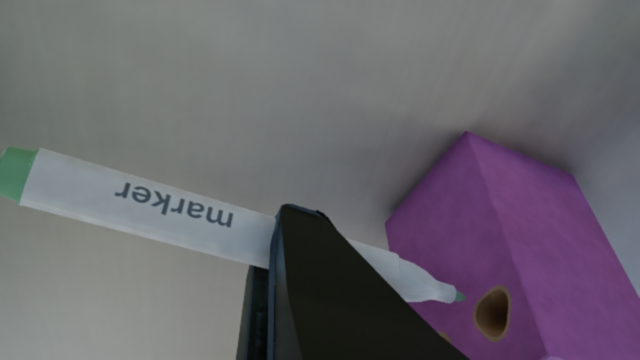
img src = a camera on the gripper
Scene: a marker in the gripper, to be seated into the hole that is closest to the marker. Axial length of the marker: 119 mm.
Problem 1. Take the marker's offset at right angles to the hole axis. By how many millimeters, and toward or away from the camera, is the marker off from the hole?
3.7 mm away from the camera.
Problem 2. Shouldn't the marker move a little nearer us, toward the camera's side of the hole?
Yes
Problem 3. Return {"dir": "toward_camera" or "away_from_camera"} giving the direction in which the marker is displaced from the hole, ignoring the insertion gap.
{"dir": "away_from_camera"}
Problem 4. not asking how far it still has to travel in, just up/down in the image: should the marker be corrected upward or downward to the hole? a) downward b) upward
a
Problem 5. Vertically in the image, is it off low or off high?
High
